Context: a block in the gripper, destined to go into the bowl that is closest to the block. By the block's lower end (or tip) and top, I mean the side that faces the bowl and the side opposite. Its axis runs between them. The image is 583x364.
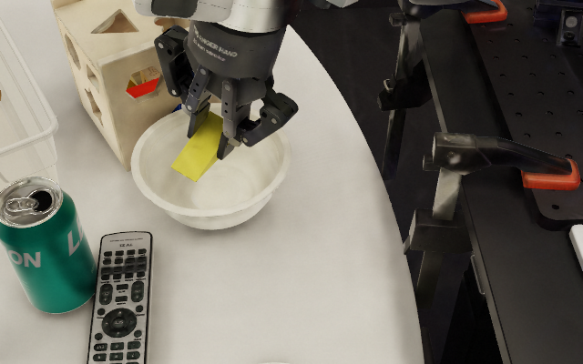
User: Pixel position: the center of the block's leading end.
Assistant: (203, 154)

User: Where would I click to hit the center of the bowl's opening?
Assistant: (212, 155)

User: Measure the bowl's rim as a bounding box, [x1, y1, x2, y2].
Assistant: [140, 108, 282, 209]

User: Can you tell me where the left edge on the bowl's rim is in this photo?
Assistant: (139, 165)

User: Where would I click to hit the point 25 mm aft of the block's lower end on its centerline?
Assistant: (202, 137)

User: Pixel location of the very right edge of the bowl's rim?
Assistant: (283, 145)

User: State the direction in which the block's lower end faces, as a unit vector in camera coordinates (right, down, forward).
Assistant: [-0.06, 0.60, 0.80]

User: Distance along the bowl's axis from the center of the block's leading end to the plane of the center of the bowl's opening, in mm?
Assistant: 11 mm

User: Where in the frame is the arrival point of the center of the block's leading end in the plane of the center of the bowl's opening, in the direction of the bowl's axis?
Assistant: (204, 163)

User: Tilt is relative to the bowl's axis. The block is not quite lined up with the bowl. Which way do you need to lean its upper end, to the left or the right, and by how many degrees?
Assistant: To the left, 3.2°

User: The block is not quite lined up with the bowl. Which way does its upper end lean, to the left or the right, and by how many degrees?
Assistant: To the right, 3.2°

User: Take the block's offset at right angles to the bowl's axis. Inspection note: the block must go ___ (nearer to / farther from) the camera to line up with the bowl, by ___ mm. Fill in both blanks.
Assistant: Farther from, 9 mm

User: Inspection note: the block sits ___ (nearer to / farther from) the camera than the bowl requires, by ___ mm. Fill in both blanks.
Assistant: Nearer to, 9 mm

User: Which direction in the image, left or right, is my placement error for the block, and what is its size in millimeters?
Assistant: Left, 8 mm

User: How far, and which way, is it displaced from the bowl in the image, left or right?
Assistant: 8 mm left

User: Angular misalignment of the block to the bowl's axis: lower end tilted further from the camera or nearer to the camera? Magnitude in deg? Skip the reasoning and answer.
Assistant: further, 7.1 degrees

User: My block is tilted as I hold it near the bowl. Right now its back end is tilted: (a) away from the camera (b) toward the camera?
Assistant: b

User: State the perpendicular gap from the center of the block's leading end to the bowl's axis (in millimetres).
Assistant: 12 mm
